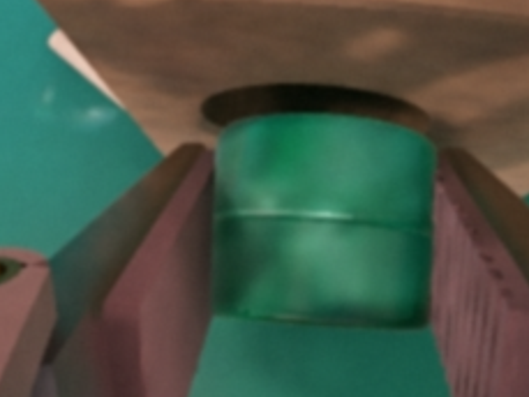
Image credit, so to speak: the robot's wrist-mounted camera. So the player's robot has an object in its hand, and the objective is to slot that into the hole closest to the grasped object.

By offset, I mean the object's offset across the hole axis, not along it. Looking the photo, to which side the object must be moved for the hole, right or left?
Left
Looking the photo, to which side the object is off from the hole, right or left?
Right
